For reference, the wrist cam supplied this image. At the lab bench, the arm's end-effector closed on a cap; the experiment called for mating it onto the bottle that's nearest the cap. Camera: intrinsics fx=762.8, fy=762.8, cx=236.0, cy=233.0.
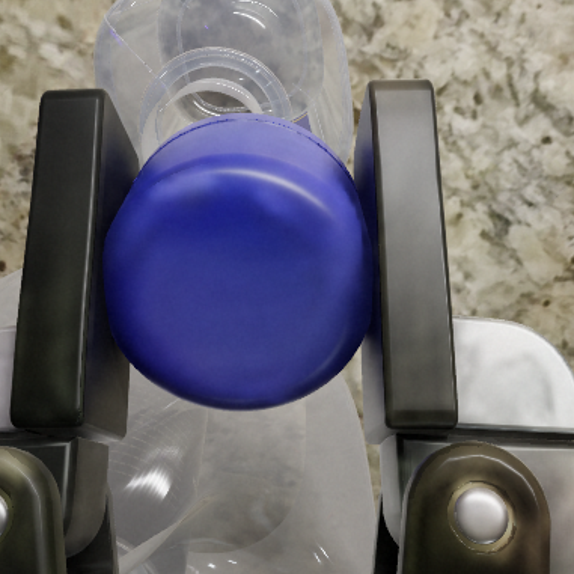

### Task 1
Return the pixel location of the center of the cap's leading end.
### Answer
(244, 228)

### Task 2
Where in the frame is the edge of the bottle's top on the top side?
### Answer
(207, 80)

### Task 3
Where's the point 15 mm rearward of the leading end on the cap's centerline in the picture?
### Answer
(238, 274)

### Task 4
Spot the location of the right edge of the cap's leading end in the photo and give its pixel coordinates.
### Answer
(363, 231)

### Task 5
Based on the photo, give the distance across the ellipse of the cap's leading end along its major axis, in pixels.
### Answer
236

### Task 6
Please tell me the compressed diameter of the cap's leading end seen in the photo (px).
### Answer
220

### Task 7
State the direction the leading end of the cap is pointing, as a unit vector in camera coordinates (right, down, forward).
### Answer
[0.06, -0.35, 0.93]

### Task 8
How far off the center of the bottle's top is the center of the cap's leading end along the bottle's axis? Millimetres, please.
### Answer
Hard to tell when looking along the axis: roughly 43 to 58 mm. A look from the side would settle it.

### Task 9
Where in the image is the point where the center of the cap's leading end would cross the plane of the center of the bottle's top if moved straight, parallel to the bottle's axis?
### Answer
(252, 148)

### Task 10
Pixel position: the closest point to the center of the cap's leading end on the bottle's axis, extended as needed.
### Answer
(180, 228)
